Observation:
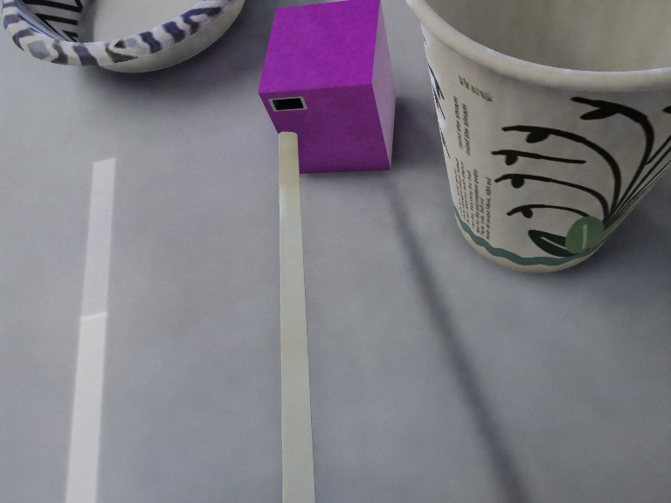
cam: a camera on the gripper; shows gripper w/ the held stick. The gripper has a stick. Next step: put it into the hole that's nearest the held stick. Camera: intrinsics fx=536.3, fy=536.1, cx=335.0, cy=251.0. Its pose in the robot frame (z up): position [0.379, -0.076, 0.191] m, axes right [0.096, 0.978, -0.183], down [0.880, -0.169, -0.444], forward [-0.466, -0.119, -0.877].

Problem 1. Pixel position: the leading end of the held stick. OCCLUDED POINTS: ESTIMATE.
[287, 133]
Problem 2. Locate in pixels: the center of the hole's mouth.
[287, 104]
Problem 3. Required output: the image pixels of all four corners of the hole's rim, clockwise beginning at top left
[271, 100], [300, 97], [304, 108], [276, 110]
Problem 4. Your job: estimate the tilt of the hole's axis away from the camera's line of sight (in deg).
50°
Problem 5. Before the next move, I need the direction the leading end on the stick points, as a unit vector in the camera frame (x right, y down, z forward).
[-0.08, -0.75, 0.66]
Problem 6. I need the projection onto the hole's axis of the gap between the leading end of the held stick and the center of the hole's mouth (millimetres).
12.3 mm
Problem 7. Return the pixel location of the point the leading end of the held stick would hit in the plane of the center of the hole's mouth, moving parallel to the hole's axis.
[292, 106]
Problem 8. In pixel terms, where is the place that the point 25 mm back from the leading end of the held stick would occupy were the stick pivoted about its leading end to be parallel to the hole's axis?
[277, 191]
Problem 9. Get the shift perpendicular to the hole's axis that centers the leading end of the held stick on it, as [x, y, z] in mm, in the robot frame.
[-0.3, -1.4, 1.3]
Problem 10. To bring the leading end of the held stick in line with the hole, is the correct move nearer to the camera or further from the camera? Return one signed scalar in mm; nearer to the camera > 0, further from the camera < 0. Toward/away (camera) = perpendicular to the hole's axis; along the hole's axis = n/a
+0.7
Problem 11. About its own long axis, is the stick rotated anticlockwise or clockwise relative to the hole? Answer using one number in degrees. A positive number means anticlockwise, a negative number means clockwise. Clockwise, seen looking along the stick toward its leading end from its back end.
-17
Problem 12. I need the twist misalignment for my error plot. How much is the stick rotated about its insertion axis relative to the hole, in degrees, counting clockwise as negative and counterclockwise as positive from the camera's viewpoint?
-17°
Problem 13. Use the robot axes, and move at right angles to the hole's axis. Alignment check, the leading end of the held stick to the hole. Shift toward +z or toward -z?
+z
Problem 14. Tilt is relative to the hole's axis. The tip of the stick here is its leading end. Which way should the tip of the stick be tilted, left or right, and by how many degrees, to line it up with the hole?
Right, 7 degrees
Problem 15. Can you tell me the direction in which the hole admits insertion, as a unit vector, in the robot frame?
[-0.98, 0.20, 0.00]
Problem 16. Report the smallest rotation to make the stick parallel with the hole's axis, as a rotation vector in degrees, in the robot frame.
[3, 13, -13]
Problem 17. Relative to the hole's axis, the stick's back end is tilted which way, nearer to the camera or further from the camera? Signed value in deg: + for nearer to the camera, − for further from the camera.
+18
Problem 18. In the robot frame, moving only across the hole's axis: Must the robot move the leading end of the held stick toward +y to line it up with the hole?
No
